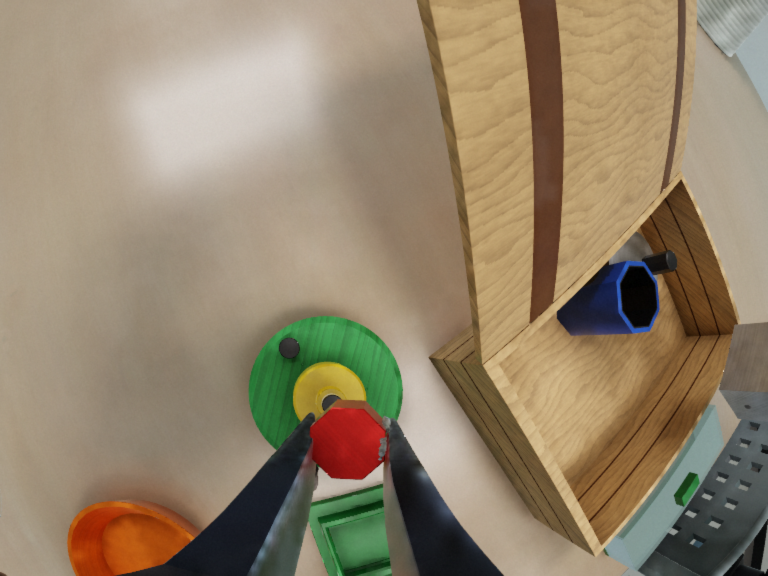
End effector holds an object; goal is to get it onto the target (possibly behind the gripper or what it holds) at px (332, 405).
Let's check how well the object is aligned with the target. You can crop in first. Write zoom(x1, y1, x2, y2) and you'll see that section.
zoom(280, 380, 400, 500)
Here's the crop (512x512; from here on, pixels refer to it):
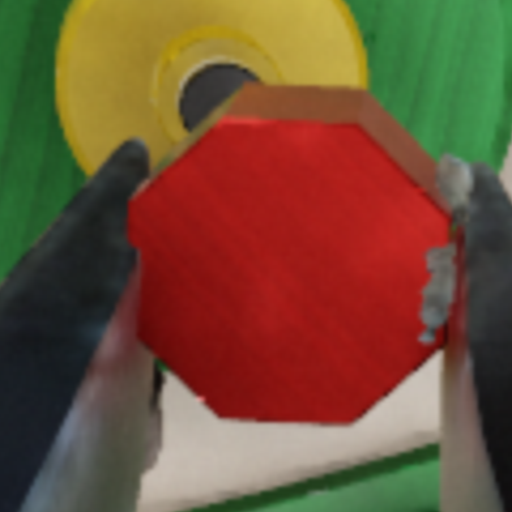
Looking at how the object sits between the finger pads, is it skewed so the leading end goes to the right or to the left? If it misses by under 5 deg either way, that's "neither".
neither
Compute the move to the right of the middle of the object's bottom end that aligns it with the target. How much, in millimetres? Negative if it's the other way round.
-2
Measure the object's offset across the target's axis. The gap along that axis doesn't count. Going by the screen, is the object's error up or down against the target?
The error is down on the screen.
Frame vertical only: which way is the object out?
Toward the bottom
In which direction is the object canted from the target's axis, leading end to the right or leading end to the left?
right
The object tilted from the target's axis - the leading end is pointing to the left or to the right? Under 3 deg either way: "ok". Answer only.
right
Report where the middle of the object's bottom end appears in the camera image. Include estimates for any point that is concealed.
[301, 221]
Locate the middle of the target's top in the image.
[225, 108]
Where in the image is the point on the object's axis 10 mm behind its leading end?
[292, 257]
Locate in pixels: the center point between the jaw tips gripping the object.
[300, 211]
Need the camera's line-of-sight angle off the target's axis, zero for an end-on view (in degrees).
12 deg
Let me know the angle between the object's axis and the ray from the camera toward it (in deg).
14 deg
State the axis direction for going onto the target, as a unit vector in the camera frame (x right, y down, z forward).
[-0.23, 0.12, 0.97]
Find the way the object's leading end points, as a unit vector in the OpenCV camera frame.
[-0.02, 0.14, 0.99]
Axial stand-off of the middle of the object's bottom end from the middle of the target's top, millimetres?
Hard to tell when looking along the axis: about 24 to 39 mm. A side view would settle it.
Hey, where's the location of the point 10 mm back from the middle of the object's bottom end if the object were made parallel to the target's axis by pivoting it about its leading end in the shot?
[324, 259]
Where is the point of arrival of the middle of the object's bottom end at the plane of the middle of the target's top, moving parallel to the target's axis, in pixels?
[253, 137]
